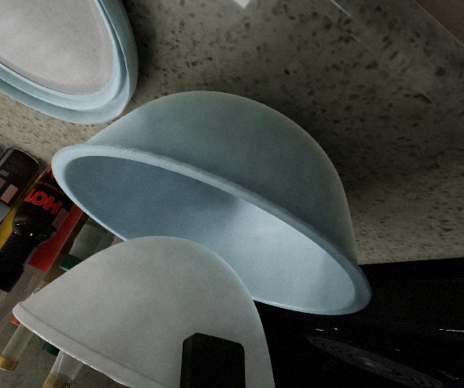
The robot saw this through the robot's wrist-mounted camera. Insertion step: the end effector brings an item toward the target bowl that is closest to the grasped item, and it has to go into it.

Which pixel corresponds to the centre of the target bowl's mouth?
(198, 246)

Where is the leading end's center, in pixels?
(197, 250)

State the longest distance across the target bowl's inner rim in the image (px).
313 px

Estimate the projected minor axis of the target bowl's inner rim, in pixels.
88 px

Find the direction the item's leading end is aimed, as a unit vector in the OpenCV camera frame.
[0.39, -0.83, 0.40]

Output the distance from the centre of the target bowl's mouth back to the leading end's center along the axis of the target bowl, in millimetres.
5.8 mm

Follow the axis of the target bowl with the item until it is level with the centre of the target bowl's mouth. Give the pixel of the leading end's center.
(201, 240)

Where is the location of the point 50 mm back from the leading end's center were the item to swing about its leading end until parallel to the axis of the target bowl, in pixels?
(156, 343)

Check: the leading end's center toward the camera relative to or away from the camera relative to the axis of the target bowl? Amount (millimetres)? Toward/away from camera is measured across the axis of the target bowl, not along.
Hard to tell from this view: somewhere between 20.0 mm toward and 9.0 mm toward. I'd look again from closer, or from another side.

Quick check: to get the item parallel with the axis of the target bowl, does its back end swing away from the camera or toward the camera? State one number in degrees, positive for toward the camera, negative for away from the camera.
0
